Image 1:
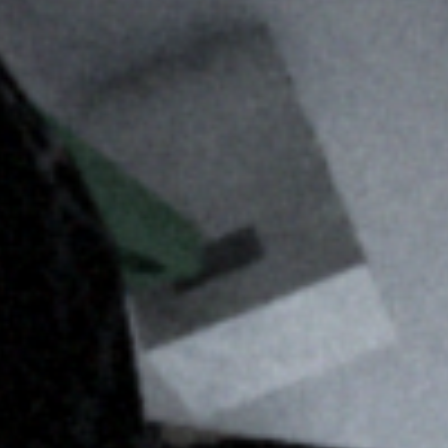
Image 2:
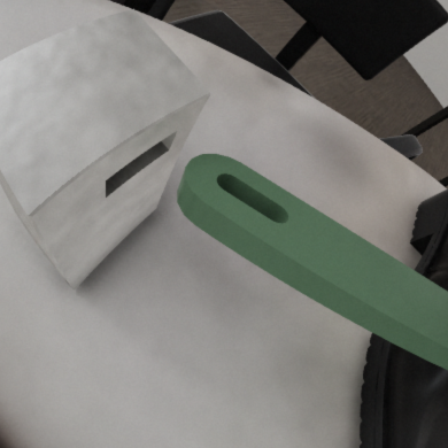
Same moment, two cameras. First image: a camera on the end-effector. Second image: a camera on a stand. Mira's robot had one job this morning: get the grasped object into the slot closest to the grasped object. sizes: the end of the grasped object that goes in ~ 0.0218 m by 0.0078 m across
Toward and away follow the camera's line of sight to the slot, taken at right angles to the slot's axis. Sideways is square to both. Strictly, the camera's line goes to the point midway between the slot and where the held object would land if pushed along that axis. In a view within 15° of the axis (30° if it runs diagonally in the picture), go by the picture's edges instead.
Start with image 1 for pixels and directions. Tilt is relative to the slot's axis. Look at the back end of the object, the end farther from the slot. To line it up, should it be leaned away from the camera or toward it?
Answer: Away

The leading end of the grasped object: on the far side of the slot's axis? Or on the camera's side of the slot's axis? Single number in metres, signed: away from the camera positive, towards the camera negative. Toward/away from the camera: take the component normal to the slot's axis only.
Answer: -0.002

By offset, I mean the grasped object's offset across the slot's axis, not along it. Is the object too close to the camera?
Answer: Yes.

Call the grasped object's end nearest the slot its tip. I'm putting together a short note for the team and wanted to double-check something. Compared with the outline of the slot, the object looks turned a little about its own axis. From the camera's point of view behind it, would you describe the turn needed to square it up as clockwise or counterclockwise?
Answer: Counterclockwise
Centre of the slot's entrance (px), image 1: (209, 261)
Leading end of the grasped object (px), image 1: (171, 264)
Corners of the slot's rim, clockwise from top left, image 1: (155, 264), (253, 223), (266, 258), (165, 300)
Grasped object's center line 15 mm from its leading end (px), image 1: (140, 246)
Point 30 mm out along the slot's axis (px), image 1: (163, 190)
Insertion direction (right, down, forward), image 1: [0.41, 0.51, 0.75]
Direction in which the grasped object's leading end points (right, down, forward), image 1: [0.49, 0.29, 0.82]
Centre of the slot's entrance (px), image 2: (140, 163)
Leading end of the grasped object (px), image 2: (187, 170)
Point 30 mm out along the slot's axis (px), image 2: (220, 248)
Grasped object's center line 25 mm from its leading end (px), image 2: (270, 223)
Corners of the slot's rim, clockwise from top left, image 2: (105, 180), (177, 130), (169, 150), (105, 198)
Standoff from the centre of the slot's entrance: 0.010 m
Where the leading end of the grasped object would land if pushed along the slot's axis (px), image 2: (161, 142)
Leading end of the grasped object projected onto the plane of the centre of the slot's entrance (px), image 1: (187, 286)
